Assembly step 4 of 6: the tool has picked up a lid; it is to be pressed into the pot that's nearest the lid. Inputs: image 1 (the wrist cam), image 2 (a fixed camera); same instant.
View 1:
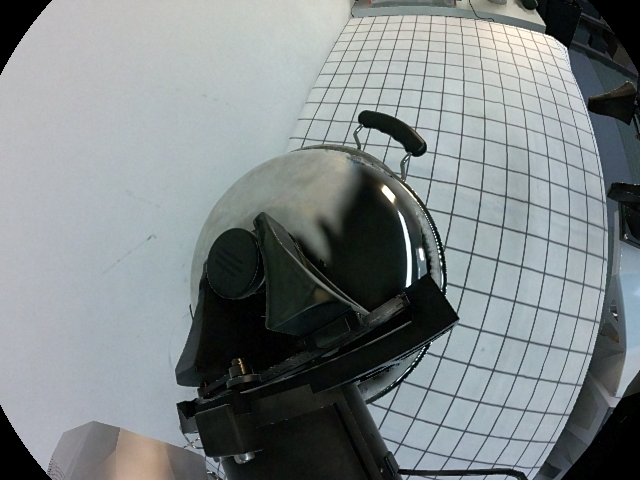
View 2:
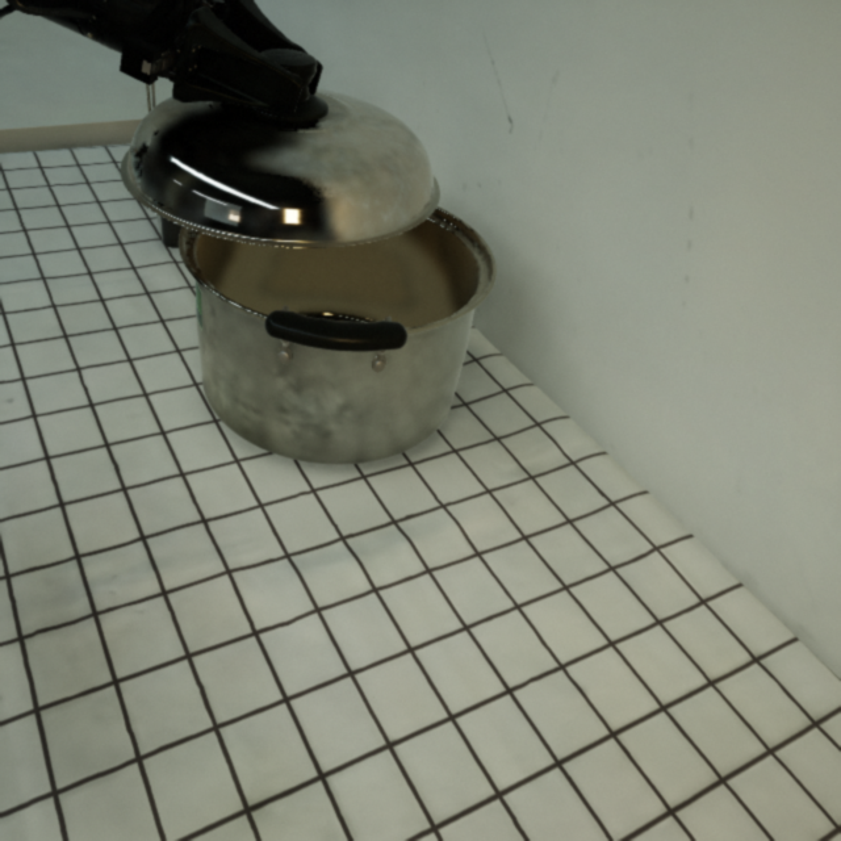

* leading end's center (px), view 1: [297, 277]
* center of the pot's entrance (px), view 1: [300, 241]
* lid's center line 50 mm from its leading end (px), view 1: [259, 268]
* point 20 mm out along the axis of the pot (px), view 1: [290, 236]
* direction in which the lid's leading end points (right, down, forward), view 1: [0.37, 0.24, 0.90]
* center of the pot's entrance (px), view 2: [342, 244]
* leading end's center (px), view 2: [285, 173]
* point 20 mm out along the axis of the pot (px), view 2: [344, 219]
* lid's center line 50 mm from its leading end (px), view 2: [287, 100]
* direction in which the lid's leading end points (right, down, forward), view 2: [-0.13, 0.77, 0.63]
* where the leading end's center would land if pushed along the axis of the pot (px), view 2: [283, 229]
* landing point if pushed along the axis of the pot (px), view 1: [318, 282]
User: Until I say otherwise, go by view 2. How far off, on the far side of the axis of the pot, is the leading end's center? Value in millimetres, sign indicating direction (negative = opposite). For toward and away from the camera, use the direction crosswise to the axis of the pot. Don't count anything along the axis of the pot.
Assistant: 15
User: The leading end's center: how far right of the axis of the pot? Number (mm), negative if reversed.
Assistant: -42
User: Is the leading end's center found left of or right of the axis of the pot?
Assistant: left
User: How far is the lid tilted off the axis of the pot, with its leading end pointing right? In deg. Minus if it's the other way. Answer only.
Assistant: 0.5
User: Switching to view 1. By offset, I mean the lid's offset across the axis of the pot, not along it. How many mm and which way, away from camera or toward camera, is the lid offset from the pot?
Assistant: 34 mm toward the camera.
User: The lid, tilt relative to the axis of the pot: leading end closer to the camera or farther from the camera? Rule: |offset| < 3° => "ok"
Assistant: ok
